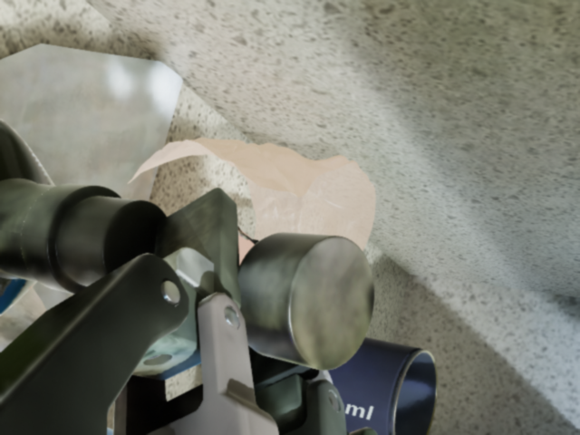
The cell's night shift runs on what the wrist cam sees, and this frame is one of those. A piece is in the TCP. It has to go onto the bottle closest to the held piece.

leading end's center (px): (275,293)
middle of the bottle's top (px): (140,248)
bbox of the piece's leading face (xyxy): [229, 232, 316, 354]
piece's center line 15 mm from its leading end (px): (322,300)
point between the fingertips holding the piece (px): (233,247)
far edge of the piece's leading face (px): (315,299)
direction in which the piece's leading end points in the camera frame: [-0.72, -0.03, 0.69]
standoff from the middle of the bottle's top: 34.4 mm
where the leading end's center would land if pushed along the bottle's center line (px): (173,274)
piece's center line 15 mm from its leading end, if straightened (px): (328,303)
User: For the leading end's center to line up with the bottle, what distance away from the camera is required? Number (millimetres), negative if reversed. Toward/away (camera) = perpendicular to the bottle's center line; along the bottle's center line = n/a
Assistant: -13.8
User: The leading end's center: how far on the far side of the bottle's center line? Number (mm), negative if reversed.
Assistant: 13.8
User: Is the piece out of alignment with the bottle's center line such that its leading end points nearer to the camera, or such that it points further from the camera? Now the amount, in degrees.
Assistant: further, 10°
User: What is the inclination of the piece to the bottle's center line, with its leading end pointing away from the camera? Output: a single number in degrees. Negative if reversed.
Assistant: 10
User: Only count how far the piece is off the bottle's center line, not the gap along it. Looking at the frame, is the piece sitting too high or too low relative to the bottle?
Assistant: Too low
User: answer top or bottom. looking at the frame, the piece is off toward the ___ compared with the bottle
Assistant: bottom
